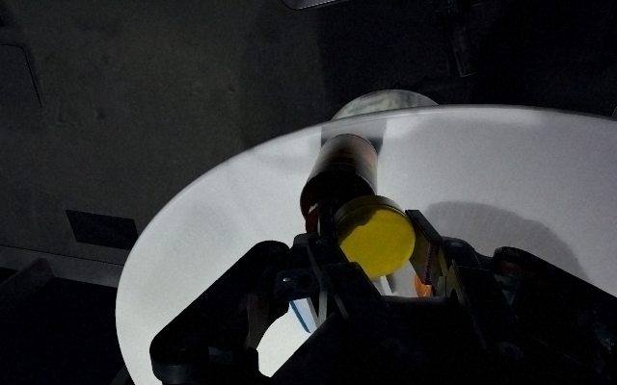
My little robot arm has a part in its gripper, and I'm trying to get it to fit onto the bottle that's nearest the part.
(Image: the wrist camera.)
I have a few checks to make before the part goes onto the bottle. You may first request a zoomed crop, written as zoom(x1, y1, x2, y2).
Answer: zoom(230, 100, 480, 350)
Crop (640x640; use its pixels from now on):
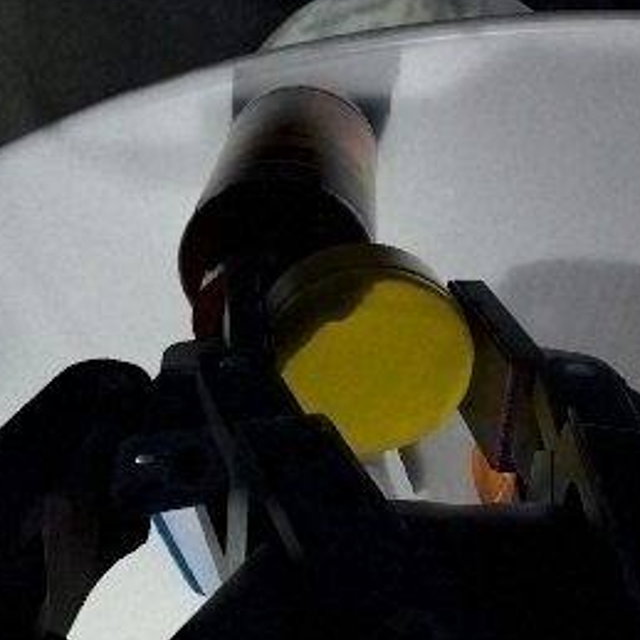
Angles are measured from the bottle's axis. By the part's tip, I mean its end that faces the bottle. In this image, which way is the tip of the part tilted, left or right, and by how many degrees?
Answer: Left, 11 degrees
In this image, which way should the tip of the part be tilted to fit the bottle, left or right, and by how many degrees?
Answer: Right, 11 degrees
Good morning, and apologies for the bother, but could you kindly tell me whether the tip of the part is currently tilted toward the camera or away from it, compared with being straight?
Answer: Away
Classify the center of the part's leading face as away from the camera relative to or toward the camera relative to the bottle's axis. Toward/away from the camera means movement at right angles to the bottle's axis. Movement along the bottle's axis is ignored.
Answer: toward
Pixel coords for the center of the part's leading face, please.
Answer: [354, 331]
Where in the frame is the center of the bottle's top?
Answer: [263, 328]
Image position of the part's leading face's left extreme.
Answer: [256, 326]
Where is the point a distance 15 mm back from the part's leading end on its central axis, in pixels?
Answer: [368, 373]
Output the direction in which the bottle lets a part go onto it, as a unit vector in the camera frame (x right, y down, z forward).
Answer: [0.19, -0.46, 0.87]
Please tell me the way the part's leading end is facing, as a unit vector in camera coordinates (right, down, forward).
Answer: [0.00, -0.41, 0.91]
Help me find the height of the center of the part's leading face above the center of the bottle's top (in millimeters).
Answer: 10.3 mm
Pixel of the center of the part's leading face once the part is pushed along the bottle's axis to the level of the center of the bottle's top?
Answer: [355, 303]
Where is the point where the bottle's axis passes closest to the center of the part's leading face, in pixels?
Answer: [257, 355]
